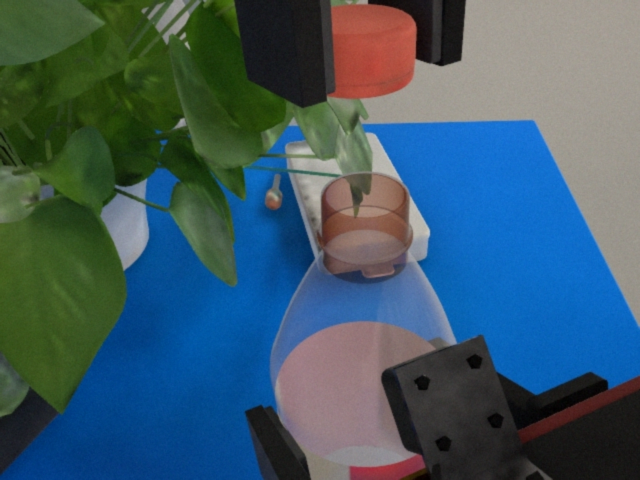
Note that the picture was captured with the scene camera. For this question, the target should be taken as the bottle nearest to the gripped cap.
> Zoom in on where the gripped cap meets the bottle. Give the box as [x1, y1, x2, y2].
[200, 0, 530, 330]
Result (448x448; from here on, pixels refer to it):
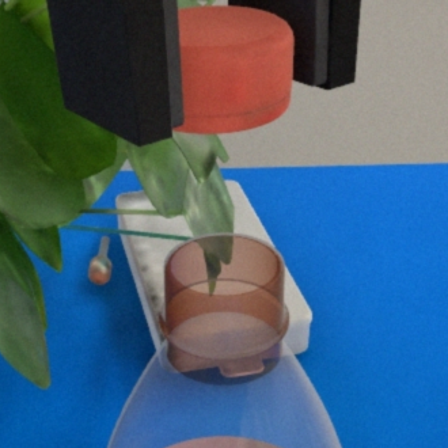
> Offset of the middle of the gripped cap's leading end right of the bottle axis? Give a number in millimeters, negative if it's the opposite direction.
-2.5
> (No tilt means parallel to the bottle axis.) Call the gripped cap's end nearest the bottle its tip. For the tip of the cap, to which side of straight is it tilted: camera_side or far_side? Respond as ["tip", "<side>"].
["tip", "camera_side"]
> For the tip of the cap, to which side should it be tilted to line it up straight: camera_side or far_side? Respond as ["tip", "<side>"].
["tip", "far_side"]
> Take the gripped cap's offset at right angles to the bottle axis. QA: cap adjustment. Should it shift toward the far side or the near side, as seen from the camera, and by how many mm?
Near side, 5.2 mm
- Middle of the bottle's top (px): [224, 264]
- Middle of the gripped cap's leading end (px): [212, 104]
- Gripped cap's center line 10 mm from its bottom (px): [211, 52]
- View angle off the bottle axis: 57 degrees
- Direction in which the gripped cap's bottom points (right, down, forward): [0.05, 0.82, 0.57]
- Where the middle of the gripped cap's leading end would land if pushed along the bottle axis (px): [212, 250]
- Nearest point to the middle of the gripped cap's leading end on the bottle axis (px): [225, 115]
